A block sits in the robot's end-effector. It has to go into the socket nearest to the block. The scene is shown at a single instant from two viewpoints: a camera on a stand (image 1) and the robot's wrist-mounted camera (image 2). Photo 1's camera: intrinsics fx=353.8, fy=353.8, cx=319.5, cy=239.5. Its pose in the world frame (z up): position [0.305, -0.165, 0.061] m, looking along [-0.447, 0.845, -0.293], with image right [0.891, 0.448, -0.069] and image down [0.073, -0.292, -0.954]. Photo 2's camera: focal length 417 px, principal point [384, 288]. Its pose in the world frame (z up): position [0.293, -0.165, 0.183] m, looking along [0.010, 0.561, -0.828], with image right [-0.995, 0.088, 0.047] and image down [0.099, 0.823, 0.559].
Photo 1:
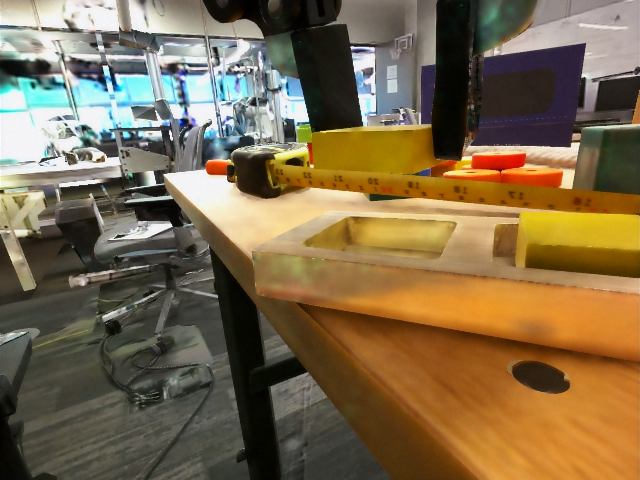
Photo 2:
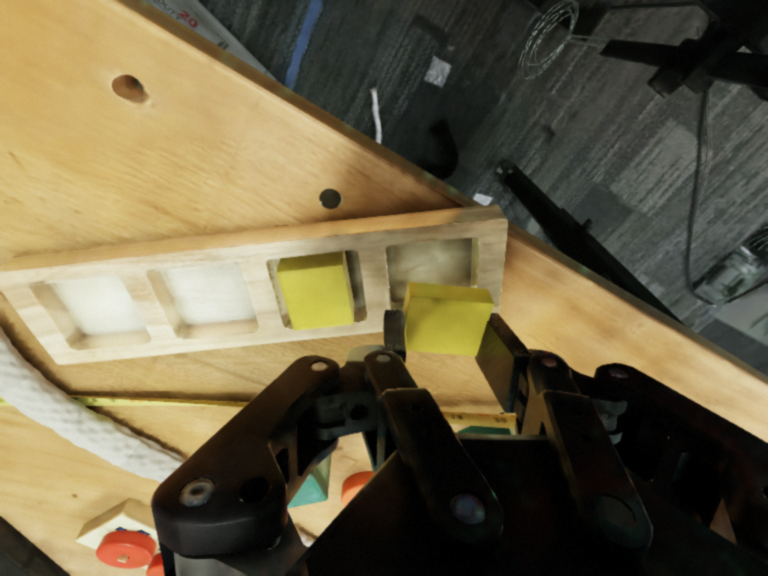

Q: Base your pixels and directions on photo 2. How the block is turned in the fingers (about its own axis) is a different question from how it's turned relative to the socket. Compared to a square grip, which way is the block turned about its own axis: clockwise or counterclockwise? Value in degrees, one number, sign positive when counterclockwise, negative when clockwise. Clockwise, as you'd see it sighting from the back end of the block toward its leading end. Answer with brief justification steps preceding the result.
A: Across its leading end, its midline runs from [402, 308] to [480, 315]
Square in the fingers, that would run from [401, 310] to [480, 313]
So it's rolled about 4° clockwise
Answer: -4

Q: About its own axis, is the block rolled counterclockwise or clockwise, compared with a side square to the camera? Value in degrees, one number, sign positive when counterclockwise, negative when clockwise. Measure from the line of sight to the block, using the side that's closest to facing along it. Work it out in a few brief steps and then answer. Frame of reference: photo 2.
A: Across its leading end, its midline runs from [402, 308] to [480, 315]
Square to the camera, that would run from [402, 320] to [481, 303]
So it's rolled about 21° clockwise
Answer: -21

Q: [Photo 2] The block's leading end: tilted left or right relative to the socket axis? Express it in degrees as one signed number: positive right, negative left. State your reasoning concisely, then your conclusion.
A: Leading end at [441, 312]
10 mm back along its center line: [445, 327]
If it were straight, that would be at [445, 327]
The difference has a component of 0.5 px left
At about 2.63 px/mm, that's 0.5 / 2.63 = 0.2 mm
Its back end leans asin(0.2 / 10) = 1° that way, so its leading end points right
Answer: 1

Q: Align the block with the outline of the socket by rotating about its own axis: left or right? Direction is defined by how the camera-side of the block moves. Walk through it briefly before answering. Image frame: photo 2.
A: Across its leading end, its midline runs from [402, 308] to [480, 315]
Matched to the socket, that would run from [401, 315] to [481, 308]
So it's rolled about 12° right
Answer: left

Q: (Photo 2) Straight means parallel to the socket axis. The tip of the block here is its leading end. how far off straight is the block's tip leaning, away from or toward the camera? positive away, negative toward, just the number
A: +2°

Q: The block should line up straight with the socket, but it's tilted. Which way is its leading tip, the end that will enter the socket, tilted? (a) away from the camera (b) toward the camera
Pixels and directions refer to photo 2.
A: a

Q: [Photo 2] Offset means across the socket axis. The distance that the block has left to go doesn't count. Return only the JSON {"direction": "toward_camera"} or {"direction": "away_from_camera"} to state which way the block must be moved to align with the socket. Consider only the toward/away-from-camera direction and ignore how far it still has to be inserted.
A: {"direction": "toward_camera"}

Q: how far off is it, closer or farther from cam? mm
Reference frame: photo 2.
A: farther, 2.4 mm

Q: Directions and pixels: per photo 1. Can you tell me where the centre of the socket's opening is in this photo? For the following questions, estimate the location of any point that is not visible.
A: [382, 233]

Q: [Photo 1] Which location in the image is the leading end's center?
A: [382, 164]

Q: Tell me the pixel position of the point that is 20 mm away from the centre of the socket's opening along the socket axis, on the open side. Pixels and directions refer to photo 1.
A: [381, 167]

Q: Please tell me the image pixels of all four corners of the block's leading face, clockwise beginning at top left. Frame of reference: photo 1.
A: [312, 169], [359, 157], [451, 160], [414, 175]

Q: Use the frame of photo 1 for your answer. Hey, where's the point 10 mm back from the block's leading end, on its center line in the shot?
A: [382, 129]

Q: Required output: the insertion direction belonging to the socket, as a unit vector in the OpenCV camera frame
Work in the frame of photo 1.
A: [0.07, 0.95, 0.29]

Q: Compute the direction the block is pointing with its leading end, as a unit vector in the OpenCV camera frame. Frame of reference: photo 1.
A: [0.06, 0.94, 0.34]

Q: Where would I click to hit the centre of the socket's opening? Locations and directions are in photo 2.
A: [432, 279]

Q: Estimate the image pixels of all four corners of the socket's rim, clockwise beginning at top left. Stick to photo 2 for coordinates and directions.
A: [384, 245], [479, 236], [475, 309], [391, 318]

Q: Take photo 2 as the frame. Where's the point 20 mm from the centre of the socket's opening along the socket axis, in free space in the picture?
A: [439, 306]

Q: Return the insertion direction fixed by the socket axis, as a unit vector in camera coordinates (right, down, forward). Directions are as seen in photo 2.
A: [-0.05, -0.56, 0.83]

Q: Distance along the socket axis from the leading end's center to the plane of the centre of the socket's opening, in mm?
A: 20.6 mm

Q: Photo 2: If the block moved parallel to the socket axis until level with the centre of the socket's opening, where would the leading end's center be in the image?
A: [434, 283]

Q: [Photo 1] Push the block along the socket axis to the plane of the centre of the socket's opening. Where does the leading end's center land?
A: [383, 231]
